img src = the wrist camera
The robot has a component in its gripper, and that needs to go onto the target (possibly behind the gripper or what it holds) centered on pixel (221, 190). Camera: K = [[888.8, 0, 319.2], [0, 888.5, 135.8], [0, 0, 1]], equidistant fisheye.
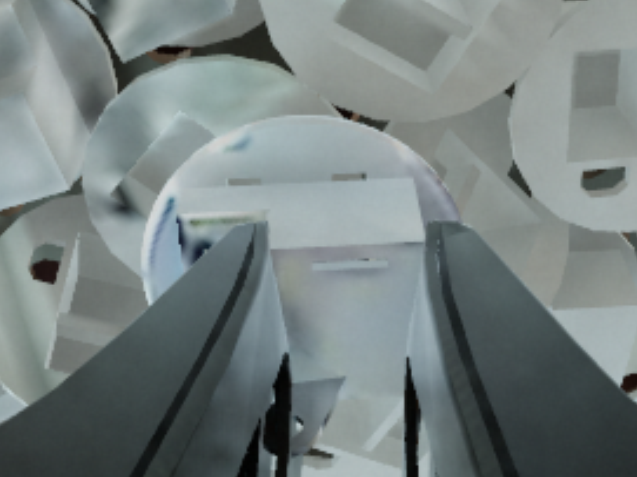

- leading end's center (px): [304, 261]
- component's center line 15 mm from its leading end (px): [306, 341]
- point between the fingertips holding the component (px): [343, 285]
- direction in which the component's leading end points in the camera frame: [-0.03, -0.35, 0.94]
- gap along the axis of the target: 14.2 mm
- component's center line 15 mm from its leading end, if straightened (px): [308, 358]
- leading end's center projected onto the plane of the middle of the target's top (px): [302, 190]
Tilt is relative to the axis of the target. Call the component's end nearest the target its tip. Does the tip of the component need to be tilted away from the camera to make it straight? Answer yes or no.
no
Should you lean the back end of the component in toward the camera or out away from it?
away
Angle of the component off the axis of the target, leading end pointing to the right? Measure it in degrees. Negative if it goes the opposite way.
1
